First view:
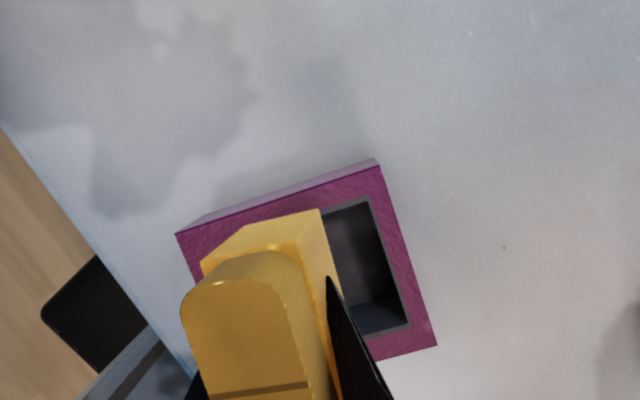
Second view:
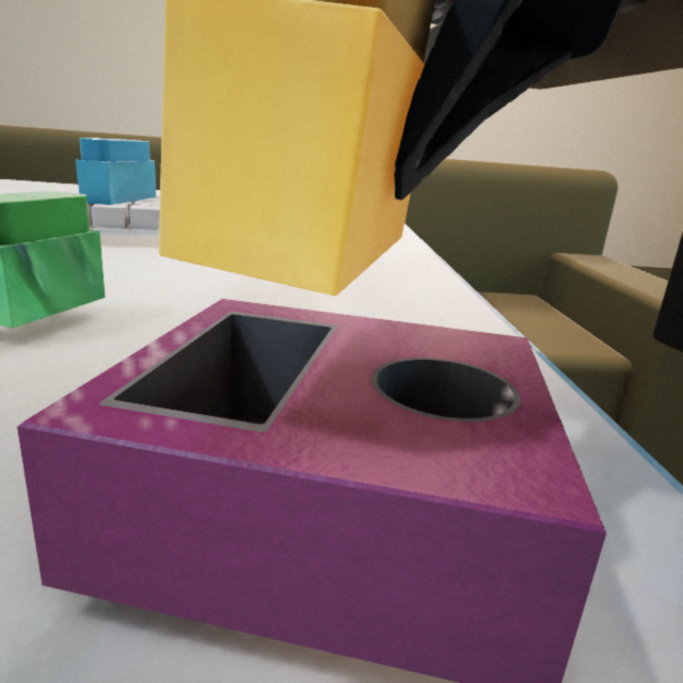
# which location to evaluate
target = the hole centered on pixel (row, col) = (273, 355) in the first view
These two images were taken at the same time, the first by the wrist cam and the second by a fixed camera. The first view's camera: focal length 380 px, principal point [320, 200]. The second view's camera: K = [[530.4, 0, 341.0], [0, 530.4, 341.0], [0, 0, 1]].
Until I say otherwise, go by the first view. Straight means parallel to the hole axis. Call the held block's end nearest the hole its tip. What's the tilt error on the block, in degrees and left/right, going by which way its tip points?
5° right
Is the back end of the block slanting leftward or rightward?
It slants leftward.
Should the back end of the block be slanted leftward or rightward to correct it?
It should be slanted rightward.
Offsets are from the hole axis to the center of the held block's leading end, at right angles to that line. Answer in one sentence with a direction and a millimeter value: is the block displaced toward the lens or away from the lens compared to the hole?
It is displaced 3.8 mm toward the lens.
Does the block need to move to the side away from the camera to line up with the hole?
Yes
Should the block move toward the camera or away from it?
away
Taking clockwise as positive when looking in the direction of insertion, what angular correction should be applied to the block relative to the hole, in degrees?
-4°
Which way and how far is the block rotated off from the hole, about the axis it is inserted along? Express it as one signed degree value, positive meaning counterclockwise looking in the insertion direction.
-4°
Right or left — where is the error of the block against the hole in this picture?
Left
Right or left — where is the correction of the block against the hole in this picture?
Right
